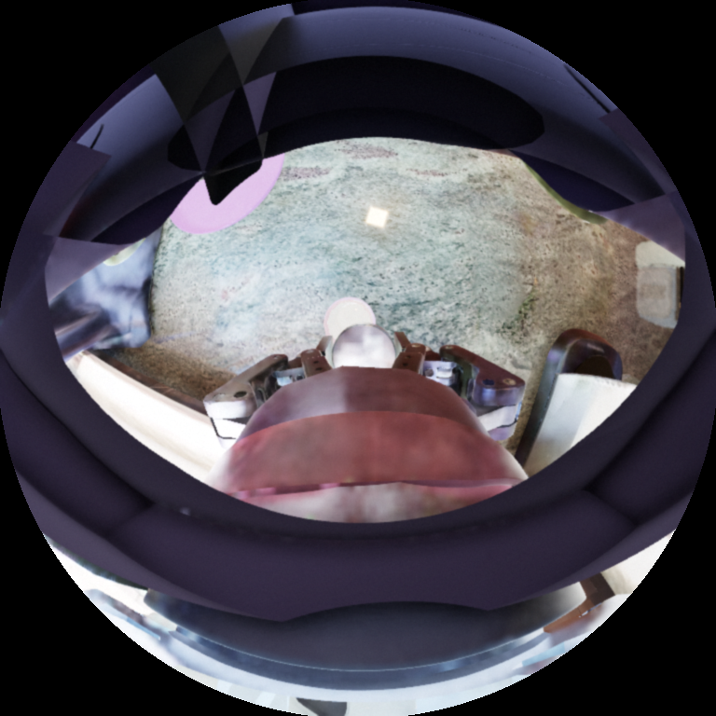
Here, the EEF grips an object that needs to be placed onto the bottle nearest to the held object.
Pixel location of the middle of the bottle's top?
x=348, y=324
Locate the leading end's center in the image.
x=364, y=352
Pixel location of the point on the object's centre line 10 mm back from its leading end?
x=364, y=355
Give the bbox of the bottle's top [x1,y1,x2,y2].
[323, 299, 373, 348]
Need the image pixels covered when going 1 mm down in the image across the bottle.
1.3
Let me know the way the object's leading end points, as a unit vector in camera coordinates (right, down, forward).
[0.04, -0.21, 0.98]
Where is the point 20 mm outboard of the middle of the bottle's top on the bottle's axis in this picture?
x=346, y=326
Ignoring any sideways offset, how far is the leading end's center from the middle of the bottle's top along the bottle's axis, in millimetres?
Can't tell exactly when looking along the axis: about 8 to 28 mm. A look from the side would help.
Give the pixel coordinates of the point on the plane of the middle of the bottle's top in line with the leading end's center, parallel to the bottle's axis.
x=364, y=349
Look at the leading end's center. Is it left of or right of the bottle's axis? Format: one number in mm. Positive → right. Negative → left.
+12.4
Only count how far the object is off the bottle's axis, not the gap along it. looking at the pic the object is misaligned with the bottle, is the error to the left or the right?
to the right
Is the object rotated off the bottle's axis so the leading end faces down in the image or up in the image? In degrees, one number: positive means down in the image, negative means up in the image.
0
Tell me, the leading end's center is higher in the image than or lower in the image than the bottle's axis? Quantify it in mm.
19.6 mm lower
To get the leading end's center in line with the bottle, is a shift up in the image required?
yes
